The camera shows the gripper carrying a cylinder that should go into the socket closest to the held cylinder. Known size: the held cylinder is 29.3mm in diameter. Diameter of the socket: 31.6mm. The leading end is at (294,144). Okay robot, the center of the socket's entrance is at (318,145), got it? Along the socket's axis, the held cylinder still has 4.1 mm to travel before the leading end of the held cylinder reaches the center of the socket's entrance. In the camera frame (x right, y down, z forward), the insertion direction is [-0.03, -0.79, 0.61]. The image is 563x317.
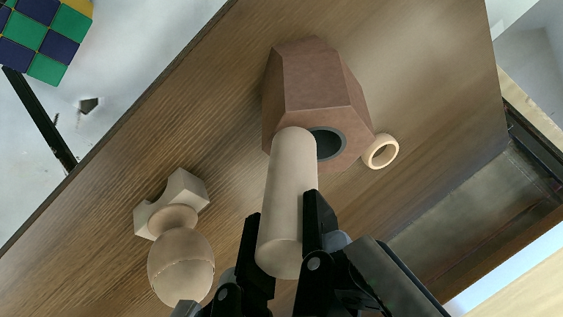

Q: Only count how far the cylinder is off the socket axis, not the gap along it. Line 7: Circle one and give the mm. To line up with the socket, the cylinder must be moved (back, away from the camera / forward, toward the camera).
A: Back, away from the camera, 8 mm
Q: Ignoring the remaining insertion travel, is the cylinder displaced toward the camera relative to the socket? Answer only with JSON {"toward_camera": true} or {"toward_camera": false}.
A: {"toward_camera": true}
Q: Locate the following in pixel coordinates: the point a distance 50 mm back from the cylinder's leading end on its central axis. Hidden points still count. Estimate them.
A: (291,197)
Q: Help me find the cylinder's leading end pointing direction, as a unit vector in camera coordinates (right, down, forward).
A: [0.06, -0.60, 0.79]
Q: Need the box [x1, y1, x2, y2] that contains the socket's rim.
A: [295, 129, 341, 159]
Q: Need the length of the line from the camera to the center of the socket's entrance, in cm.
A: 22.1 cm
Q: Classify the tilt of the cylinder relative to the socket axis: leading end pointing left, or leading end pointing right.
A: Right
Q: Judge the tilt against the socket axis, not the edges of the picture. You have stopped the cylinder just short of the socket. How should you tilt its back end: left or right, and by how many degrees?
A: Right, 3°
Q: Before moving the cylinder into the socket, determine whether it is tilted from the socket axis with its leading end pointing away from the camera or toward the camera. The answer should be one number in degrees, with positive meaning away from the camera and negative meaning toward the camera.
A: +15
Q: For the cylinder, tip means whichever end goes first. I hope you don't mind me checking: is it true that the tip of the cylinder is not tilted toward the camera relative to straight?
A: Yes
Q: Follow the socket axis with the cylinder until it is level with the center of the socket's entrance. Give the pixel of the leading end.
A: (293,140)
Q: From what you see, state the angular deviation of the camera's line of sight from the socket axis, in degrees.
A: 50 deg
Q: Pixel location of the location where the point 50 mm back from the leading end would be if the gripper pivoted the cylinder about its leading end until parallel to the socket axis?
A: (299,211)
